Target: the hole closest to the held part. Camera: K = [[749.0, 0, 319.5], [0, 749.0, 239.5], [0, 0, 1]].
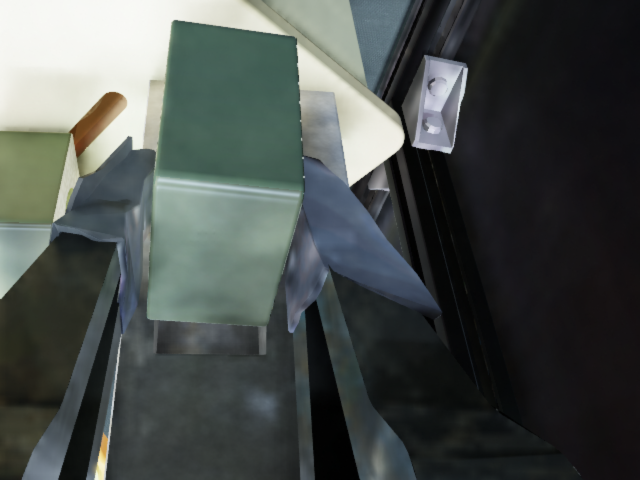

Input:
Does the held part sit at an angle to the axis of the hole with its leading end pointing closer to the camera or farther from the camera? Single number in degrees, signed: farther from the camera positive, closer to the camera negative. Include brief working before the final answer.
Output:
Leading end at (211, 244)
30 mm back along its center line: (228, 130)
If it were straight, that would be at (217, 121)
The difference has a component of 7.8 px closer to the camera
At about 3.93 px/mm, that's 7.8 / 3.93 = 2.0 mm
Its rear end leans asin(2.0 / 30) = 4° that way, so its leading end points farther from the camera
=> 4

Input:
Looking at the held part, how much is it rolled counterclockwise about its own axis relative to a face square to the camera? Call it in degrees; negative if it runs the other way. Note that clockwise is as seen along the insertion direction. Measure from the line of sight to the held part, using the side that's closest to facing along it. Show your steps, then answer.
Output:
Across its leading end, its midline runs from (155, 239) to (265, 248)
Square to the camera, that would run from (155, 236) to (265, 252)
So it's rolled about 5° counterclockwise
=> 5

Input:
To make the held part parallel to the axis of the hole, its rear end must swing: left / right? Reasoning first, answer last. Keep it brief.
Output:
Leading end at (211, 244)
30 mm back along its center line: (228, 130)
If it were straight, that would be at (217, 121)
The difference has a component of 10.8 px right
At about 6.22 px/mm, that's 10.8 / 6.22 = 1.7 mm
Its rear end leans asin(1.7 / 30) = 3° that way, so its leading end points left
=> Left

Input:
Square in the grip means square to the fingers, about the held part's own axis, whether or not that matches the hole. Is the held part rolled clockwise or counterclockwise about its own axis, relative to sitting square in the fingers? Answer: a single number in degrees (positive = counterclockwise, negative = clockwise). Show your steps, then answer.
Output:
Across its leading end, its midline runs from (155, 239) to (265, 248)
Square in the fingers, that would run from (154, 240) to (265, 248)
So it's rolled about 1° clockwise
=> -1

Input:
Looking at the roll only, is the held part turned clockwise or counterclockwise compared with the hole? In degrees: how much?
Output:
Clockwise, 1°

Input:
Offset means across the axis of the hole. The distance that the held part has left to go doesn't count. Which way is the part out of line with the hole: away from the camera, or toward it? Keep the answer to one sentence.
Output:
It is out of line toward the camera.

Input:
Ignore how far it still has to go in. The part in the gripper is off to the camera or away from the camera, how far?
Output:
To the camera, 6.9 mm.
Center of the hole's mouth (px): (211, 279)
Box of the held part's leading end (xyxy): [145, 168, 266, 330]
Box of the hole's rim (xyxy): [151, 212, 268, 354]
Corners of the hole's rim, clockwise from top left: (162, 212), (262, 216), (268, 354), (151, 353)
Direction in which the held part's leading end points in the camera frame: [-0.20, 0.62, 0.76]
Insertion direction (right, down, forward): [-0.14, 0.67, 0.73]
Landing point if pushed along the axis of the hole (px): (207, 304)
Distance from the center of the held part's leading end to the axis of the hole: 6.9 mm
